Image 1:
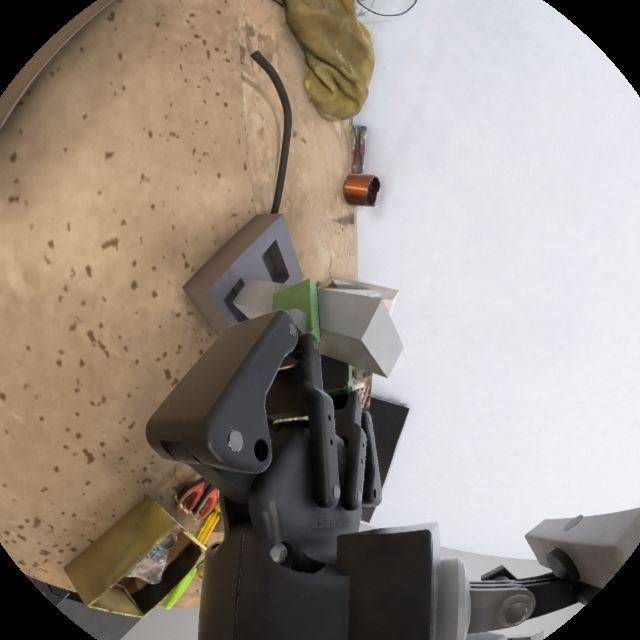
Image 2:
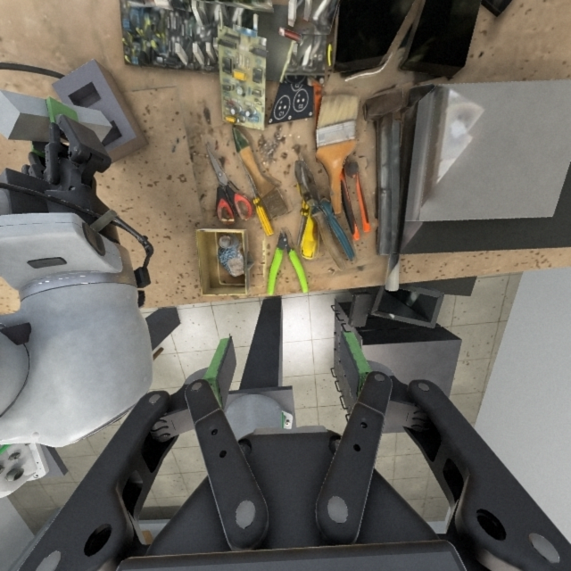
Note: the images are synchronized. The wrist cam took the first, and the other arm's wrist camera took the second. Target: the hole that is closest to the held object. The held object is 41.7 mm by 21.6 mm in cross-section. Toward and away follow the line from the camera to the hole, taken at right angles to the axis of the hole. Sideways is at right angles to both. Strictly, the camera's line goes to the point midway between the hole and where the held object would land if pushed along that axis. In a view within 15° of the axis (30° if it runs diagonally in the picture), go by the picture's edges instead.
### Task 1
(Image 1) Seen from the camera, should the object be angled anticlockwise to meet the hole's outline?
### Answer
No
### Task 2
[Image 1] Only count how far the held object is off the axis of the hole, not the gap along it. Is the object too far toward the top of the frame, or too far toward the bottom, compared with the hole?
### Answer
Too far toward the top
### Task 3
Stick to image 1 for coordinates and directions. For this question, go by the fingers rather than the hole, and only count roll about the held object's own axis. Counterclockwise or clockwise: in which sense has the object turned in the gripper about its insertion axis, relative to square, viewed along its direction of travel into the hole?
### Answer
Counterclockwise
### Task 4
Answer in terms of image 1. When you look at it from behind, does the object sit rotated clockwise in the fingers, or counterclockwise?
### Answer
counterclockwise
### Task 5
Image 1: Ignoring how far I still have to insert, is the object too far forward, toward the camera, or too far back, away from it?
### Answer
It's too far back.
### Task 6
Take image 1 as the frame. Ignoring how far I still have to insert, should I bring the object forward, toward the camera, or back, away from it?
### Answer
I should bring it forward.
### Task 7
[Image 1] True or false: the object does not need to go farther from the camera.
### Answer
True
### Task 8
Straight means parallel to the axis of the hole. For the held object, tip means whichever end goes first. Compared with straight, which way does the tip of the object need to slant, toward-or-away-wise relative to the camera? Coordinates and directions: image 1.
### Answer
Toward the camera
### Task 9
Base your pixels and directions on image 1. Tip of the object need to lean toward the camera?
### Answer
Yes
